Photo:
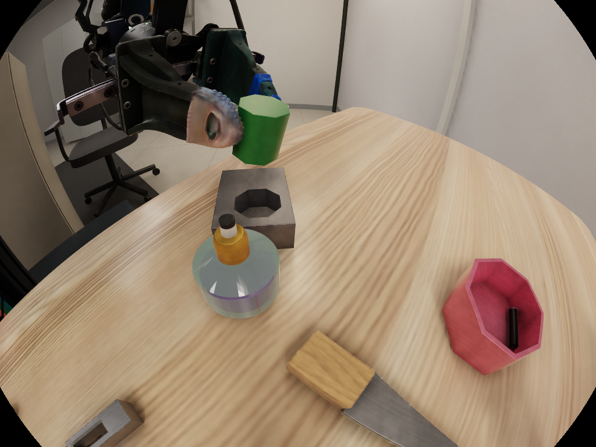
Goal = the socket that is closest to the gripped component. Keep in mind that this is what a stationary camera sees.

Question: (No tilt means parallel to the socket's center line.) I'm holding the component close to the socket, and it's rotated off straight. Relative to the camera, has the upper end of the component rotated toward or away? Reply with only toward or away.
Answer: toward
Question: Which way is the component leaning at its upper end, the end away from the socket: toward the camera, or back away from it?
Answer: Toward the camera
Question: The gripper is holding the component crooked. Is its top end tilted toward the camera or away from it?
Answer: toward
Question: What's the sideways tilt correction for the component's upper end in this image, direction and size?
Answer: Left, 10°
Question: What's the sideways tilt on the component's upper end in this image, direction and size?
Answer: Right, 10°
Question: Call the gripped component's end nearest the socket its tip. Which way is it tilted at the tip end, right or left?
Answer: left
